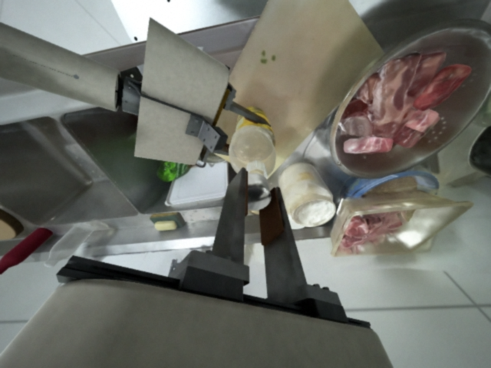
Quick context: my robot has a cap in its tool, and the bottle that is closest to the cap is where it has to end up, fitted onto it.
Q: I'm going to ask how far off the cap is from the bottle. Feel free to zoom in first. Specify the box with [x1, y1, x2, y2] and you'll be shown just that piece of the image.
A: [200, 120, 300, 220]
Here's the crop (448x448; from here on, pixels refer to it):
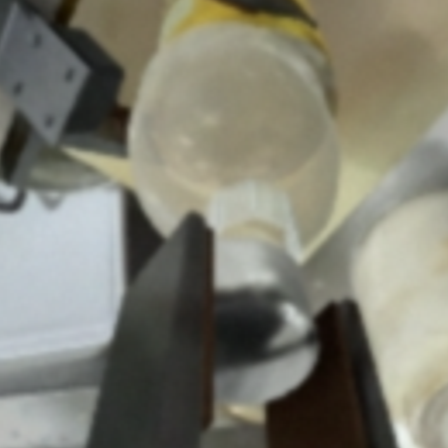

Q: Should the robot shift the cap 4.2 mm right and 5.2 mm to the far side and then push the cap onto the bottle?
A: Yes. It's already straight, so go ahead.

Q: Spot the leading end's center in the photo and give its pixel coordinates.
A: (236, 294)

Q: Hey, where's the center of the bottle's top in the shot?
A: (252, 256)

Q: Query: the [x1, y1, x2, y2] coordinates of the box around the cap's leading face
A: [167, 236, 306, 345]

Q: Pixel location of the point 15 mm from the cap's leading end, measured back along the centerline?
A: (240, 342)

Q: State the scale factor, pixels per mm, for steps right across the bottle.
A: 4.1

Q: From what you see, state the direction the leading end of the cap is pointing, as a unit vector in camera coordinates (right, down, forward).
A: [-0.01, -0.62, 0.79]

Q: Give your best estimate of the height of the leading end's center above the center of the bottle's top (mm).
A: 20.6

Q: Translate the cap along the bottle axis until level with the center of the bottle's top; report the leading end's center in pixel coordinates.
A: (234, 239)

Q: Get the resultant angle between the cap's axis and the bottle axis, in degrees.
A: 1
